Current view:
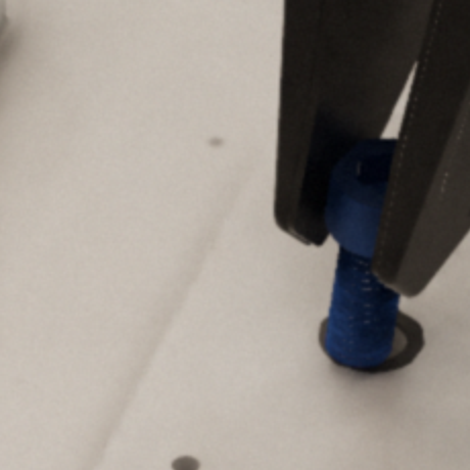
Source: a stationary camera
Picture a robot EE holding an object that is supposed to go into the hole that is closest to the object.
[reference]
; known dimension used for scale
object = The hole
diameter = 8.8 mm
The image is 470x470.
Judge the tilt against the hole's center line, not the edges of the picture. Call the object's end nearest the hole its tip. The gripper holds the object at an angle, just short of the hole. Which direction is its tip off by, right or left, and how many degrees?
Left, 6 degrees

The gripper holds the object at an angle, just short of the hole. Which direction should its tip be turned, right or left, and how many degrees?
Right, 6 degrees

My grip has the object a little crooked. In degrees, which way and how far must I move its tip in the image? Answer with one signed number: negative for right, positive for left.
-6°

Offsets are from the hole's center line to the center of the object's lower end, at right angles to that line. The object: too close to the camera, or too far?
Too close

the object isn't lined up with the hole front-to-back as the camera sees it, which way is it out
forward, toward the camera

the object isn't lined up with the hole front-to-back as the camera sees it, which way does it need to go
back, away from the camera

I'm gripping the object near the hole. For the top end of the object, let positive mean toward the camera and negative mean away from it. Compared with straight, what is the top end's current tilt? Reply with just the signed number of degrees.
3

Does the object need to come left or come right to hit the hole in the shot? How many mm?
Right, 2 mm

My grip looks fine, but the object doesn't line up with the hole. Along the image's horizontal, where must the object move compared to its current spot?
To the right of it.
